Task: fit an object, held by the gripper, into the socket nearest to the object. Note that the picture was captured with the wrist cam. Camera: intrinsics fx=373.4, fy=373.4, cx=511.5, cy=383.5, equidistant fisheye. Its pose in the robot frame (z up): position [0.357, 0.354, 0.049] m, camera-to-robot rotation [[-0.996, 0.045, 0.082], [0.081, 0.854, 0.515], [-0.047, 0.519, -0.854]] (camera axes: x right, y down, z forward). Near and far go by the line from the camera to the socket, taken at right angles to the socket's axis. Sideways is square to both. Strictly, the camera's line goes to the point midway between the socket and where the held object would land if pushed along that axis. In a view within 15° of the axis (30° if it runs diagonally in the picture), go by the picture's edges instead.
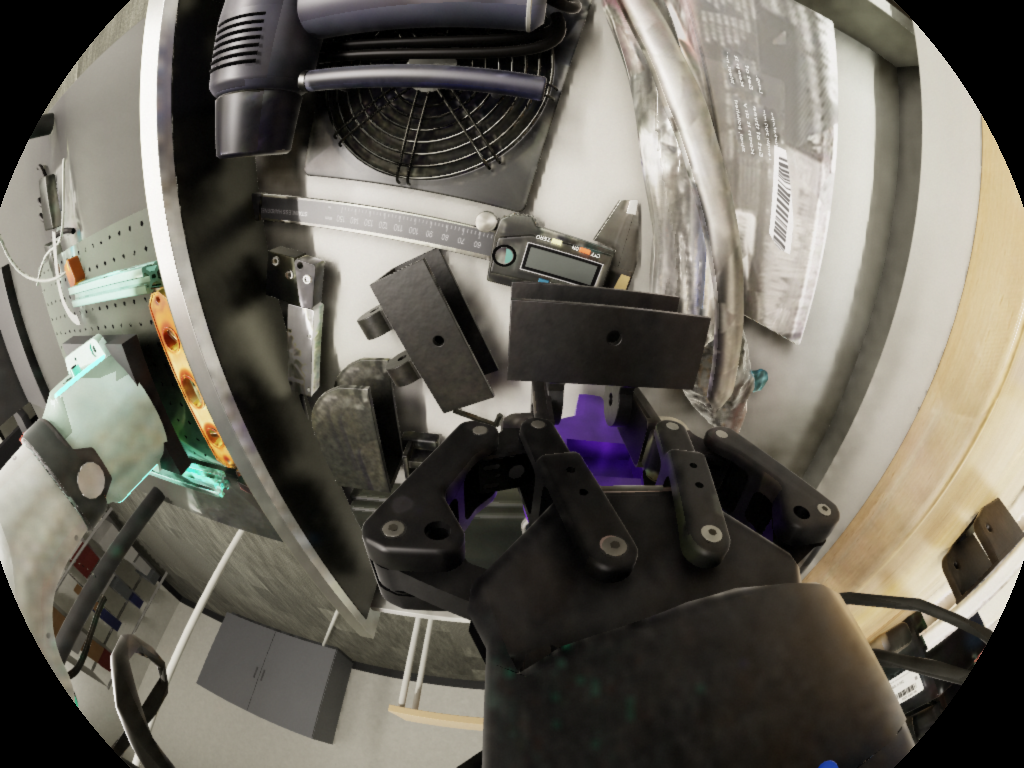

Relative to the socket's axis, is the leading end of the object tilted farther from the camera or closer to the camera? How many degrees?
closer, 3°
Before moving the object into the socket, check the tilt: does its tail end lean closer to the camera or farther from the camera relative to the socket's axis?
farther
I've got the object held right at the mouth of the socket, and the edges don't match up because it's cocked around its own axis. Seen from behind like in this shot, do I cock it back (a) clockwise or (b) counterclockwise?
a
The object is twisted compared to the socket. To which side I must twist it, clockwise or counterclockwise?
Clockwise
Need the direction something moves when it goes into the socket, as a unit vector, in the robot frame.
[0.18, 0.98, 0.00]
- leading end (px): (581, 421)
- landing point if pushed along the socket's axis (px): (571, 458)
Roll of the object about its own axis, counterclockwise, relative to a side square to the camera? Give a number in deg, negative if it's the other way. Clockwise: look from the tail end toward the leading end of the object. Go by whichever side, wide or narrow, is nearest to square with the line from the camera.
+14
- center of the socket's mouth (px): (605, 458)
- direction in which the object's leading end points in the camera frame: [-0.06, 0.89, 0.45]
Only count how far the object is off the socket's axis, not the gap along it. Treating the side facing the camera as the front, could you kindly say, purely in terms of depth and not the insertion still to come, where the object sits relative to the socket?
In front of it
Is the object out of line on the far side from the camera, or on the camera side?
On the camera side, 7.0 mm.
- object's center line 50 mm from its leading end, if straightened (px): (606, 318)
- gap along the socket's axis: 0.0225 m
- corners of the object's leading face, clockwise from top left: (541, 413), (616, 416), (622, 430), (542, 427)
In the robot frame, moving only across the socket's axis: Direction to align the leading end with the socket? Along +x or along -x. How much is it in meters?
-x, 0.0170 m
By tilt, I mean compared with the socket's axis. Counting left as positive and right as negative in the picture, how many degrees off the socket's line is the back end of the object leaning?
4°
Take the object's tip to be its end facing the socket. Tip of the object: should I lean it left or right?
Left.
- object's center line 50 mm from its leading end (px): (598, 314)
